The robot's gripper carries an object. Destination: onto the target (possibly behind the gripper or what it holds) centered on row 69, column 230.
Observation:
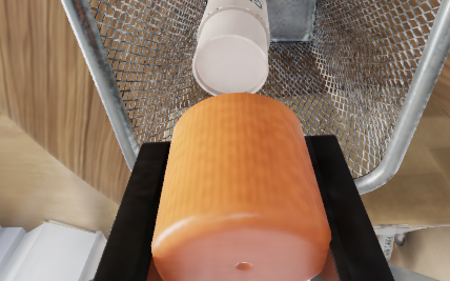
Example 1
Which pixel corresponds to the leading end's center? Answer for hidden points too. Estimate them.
x=238, y=142
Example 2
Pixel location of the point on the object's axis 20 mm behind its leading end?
x=242, y=236
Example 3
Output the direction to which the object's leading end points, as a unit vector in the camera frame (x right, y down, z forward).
[-0.06, -0.61, 0.79]
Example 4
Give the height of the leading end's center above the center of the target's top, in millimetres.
32.8 mm
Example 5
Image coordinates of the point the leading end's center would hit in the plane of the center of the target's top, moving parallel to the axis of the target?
x=242, y=64
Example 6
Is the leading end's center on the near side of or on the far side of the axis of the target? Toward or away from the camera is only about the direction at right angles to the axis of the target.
Near side
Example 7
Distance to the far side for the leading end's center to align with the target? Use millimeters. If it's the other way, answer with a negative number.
+2.3
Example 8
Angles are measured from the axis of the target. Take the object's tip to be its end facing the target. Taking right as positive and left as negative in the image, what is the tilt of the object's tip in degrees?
-4.1°
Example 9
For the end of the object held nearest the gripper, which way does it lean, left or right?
right
